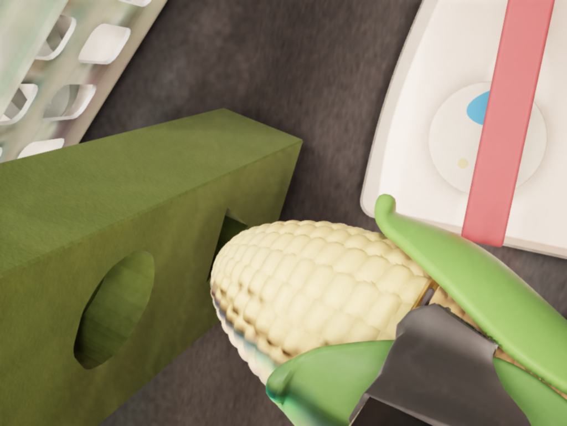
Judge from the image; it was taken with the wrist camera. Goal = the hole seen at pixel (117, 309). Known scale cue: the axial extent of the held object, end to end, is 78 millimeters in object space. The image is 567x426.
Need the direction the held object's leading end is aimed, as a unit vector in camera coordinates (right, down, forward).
[-0.85, -0.42, 0.32]

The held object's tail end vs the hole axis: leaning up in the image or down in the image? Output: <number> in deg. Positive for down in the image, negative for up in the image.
3

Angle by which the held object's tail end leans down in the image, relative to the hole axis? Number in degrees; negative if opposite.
3

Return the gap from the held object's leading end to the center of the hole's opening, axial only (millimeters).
22.0

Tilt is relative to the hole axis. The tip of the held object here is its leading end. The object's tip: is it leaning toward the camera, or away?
away

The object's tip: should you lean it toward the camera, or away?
toward

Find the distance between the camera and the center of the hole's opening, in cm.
16.1 cm

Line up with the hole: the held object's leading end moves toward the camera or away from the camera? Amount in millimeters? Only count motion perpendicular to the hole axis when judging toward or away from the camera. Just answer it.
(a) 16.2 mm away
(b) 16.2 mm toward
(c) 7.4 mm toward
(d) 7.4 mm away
a

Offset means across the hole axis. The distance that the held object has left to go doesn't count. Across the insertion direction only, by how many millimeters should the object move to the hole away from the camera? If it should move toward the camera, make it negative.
+16.2 mm

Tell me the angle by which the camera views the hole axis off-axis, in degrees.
66

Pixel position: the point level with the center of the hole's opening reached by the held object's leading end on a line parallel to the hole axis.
(131, 215)

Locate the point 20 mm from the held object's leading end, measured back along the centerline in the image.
(303, 302)

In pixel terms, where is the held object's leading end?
(219, 257)

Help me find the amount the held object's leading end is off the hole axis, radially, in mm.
25.5

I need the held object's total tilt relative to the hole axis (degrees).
4
